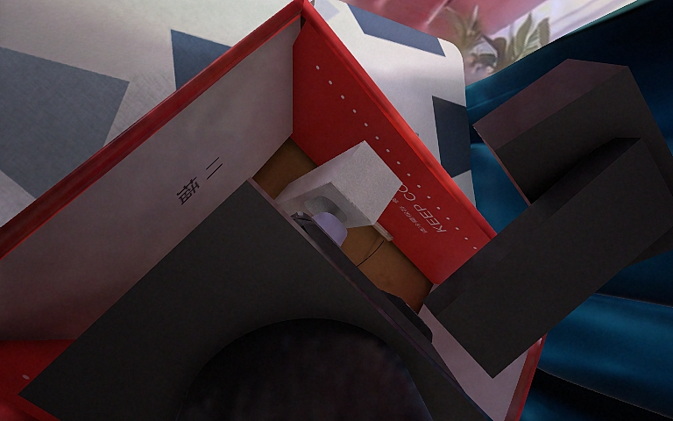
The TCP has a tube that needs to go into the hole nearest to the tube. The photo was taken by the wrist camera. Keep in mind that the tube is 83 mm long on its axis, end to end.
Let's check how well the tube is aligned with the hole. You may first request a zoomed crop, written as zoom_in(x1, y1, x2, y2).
zoom_in(270, 170, 370, 270)
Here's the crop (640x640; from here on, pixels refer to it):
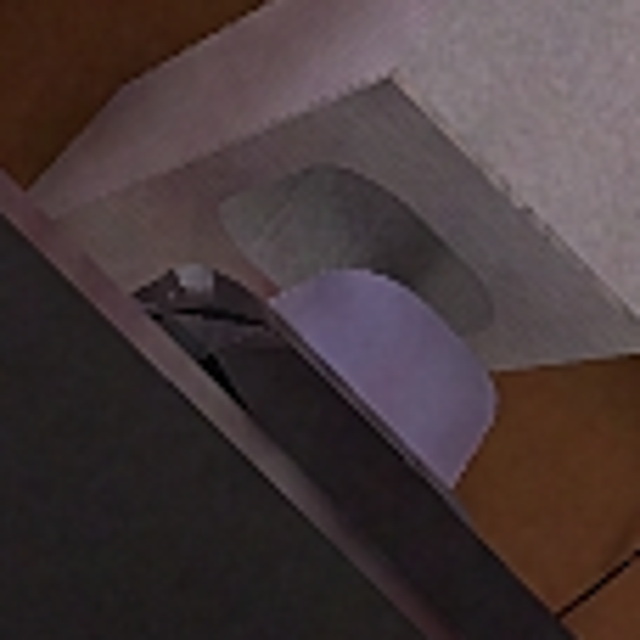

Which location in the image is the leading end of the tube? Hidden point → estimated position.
x=339, y=376

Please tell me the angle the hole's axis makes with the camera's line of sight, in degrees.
68.3°

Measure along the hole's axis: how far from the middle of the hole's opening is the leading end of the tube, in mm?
10.6 mm

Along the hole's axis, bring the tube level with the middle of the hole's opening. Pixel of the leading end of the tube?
x=404, y=293

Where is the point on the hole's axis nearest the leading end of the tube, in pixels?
x=286, y=344

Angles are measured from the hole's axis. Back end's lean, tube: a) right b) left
a

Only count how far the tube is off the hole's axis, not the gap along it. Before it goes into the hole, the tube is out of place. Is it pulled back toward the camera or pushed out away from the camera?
Pulled back

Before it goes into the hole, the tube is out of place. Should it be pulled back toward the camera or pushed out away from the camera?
Pushed out

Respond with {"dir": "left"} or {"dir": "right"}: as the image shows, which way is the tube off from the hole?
{"dir": "right"}

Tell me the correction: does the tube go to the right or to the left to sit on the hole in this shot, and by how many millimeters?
To the left, 5.8 millimeters

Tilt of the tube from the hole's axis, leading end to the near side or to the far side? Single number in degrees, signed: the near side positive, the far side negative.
-13.8

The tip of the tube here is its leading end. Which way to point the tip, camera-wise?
Toward the camera.

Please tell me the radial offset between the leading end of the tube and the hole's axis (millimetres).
6.3 mm
